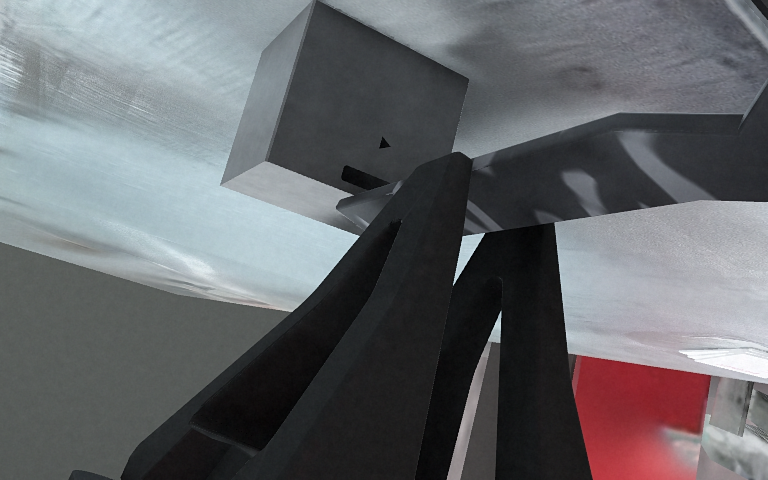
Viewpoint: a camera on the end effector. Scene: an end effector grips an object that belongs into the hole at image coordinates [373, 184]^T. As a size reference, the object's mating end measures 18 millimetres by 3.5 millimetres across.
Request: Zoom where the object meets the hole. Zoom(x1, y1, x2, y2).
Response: zoom(200, 90, 530, 420)
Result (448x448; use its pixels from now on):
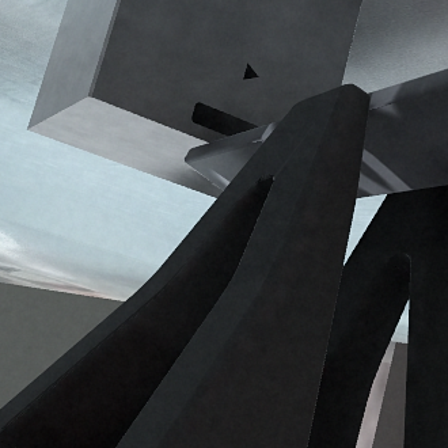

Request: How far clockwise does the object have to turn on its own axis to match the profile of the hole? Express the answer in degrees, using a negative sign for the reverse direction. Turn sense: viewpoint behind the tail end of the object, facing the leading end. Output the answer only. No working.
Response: -16

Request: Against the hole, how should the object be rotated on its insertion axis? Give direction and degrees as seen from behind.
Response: Anticlockwise 16°

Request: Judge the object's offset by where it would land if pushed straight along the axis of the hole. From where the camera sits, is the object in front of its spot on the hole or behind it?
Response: in front

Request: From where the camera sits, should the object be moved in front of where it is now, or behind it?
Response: behind

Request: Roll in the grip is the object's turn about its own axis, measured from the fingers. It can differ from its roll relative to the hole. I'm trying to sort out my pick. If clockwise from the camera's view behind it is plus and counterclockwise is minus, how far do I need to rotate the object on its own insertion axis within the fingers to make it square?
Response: -6°

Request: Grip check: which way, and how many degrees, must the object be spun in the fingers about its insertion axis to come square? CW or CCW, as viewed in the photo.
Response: CCW 6°

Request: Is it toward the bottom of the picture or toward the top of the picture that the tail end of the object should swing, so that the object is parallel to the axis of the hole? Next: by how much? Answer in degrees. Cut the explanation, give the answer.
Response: down, 1°

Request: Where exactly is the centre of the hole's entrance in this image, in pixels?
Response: [235, 128]

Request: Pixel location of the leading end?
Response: [224, 181]

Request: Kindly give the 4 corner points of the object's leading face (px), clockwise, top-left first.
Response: [191, 146], [264, 200], [256, 215], [182, 161]

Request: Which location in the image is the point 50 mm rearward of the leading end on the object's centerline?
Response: [381, 145]

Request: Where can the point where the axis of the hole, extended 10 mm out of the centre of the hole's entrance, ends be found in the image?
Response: [259, 120]

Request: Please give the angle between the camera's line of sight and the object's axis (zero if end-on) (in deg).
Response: 27°

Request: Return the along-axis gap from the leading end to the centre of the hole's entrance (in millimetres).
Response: 5.5 mm

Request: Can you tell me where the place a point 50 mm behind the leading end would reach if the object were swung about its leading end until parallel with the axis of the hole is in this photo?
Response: [383, 150]

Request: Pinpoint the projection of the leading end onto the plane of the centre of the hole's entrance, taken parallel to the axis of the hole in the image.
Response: [211, 183]

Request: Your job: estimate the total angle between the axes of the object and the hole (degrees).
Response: 1°
